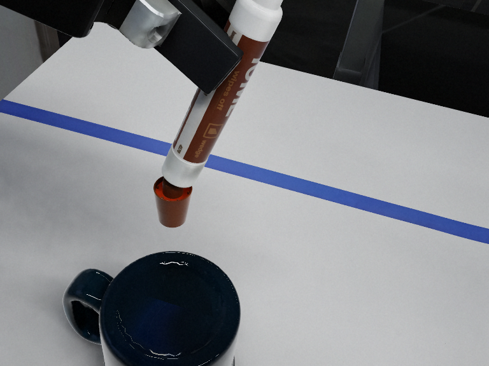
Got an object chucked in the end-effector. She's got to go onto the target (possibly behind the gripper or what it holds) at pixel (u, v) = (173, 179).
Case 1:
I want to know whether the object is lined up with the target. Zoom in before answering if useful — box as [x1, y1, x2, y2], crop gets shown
[140, 110, 240, 210]
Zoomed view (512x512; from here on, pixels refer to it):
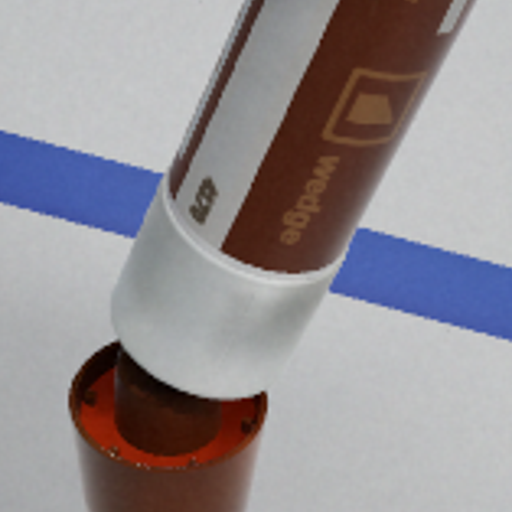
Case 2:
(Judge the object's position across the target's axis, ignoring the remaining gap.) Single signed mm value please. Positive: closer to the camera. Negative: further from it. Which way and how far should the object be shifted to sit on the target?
0.9
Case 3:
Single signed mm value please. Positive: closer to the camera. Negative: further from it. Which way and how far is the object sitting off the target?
-0.9
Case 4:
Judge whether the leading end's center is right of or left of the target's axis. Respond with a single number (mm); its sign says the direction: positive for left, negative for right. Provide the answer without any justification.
-2.7
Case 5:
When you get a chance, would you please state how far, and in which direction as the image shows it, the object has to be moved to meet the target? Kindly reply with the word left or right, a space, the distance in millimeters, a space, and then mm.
left 2.7 mm
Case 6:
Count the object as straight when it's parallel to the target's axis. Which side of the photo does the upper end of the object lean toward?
The right.
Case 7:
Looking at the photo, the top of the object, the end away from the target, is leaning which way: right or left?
right
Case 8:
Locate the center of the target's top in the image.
[169, 359]
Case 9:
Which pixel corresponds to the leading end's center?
[200, 329]
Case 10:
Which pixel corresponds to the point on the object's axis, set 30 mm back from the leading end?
[313, 96]
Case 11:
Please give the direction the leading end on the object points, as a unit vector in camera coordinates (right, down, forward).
[-0.41, 0.66, 0.63]
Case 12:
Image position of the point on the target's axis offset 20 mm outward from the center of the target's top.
[173, 201]
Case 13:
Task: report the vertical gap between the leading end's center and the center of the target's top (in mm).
3.2 mm
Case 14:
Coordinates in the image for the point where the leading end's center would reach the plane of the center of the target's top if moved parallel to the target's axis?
[199, 353]
